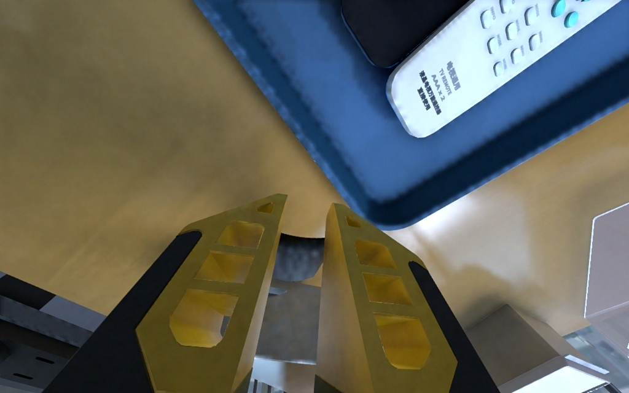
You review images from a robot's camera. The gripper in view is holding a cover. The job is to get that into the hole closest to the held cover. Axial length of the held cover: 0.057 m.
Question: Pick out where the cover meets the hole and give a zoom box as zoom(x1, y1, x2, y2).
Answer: zoom(190, 190, 340, 340)
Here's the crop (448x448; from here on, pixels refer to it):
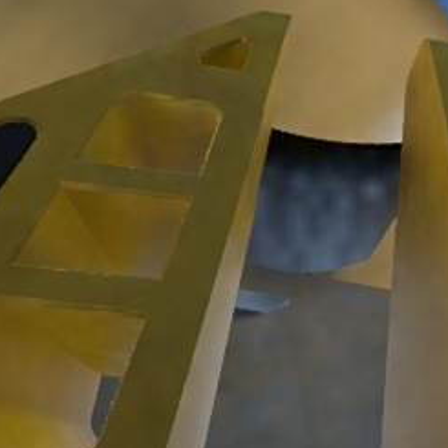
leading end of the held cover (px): [287, 256]
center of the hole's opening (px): [209, 300]
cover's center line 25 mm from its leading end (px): [298, 216]
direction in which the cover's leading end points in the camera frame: [-0.19, 0.60, 0.78]
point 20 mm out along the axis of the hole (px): [223, 280]
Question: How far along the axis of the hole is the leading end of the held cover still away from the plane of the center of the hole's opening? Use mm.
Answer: Unclear when looking along the axis: about 5 to 22 mm. A look from the side would settle it.
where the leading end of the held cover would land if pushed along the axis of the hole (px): [268, 276]
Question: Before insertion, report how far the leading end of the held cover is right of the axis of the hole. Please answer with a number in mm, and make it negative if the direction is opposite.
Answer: 13
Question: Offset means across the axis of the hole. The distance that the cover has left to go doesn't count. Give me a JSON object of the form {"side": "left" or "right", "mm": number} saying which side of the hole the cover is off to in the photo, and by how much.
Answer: {"side": "right", "mm": 13}
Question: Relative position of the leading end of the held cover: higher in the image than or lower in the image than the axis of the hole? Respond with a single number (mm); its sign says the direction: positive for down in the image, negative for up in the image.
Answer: -6
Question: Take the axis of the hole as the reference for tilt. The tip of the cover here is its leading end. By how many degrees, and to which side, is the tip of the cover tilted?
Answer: 9° to the right
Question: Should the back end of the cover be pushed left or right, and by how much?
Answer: Right, 9°
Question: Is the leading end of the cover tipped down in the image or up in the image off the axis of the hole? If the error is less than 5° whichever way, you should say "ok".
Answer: ok
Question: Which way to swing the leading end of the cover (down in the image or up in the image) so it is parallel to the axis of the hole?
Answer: up
